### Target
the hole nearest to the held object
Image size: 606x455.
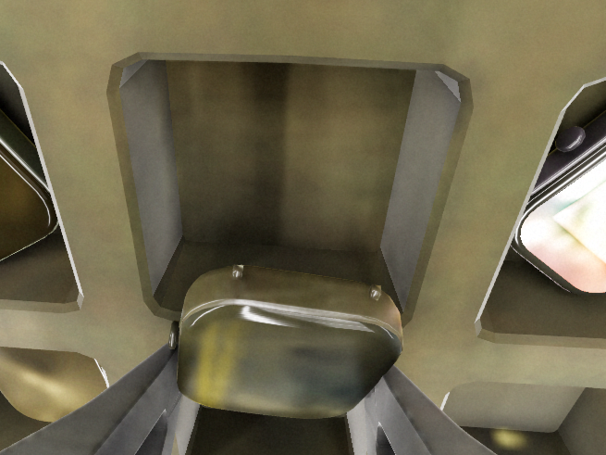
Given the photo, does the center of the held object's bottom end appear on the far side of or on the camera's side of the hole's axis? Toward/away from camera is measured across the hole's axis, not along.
far side

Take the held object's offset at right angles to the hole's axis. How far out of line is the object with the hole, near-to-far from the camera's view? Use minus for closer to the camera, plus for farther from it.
+22 mm

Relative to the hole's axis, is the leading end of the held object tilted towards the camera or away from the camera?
towards

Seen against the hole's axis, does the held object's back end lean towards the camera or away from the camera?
away

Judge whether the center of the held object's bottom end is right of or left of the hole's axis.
right

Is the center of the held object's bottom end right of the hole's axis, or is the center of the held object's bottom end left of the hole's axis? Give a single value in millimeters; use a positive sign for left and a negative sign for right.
-1

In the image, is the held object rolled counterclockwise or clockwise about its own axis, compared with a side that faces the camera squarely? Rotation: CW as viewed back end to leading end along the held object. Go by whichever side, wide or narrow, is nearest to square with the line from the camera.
clockwise

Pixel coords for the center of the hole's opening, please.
(281, 219)

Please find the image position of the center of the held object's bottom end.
(280, 323)

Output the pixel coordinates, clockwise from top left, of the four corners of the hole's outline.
(100, 49), (485, 66), (404, 336), (148, 320)

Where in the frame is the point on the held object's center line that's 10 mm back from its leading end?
(278, 367)

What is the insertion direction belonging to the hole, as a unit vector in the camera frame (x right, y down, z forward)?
[0.06, -0.63, 0.78]

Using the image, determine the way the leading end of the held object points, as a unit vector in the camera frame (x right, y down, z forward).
[0.06, -0.79, 0.61]

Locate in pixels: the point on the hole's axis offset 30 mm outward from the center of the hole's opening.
(274, 336)

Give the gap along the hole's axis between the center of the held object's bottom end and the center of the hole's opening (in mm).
8

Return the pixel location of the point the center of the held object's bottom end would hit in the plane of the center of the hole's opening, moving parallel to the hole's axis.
(281, 297)

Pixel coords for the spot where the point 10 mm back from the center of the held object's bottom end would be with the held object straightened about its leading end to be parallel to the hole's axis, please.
(278, 361)
